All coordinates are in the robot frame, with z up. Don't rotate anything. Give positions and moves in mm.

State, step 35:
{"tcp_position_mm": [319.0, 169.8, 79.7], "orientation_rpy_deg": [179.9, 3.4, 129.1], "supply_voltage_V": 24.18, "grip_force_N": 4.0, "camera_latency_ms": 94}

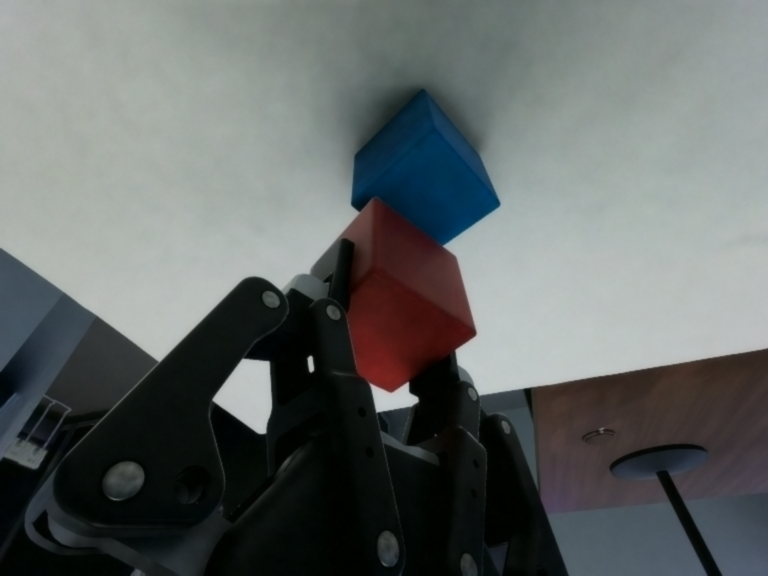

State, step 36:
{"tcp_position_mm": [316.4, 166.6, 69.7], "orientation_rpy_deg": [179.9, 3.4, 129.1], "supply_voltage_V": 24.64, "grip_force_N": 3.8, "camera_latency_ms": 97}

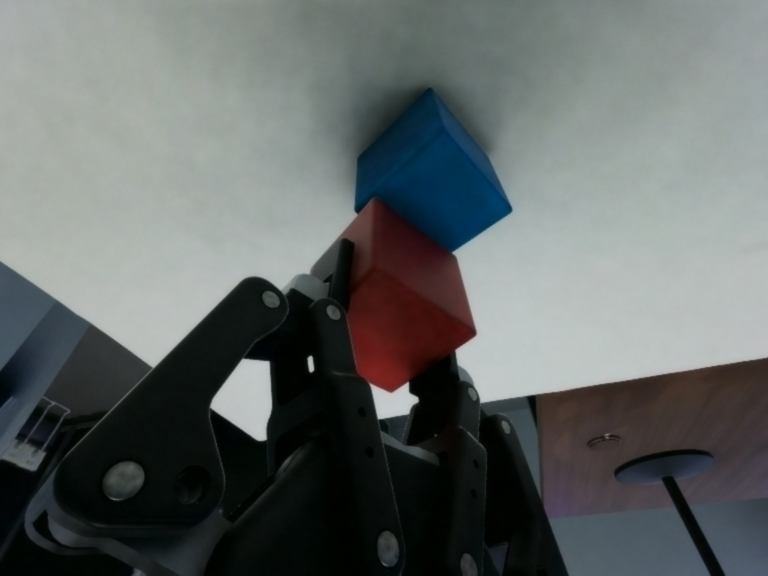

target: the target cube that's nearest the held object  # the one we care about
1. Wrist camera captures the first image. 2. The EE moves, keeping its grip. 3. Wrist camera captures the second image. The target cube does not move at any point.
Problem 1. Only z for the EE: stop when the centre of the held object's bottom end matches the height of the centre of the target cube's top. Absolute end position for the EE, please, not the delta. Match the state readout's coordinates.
[316.4, 166.6, 65.9]
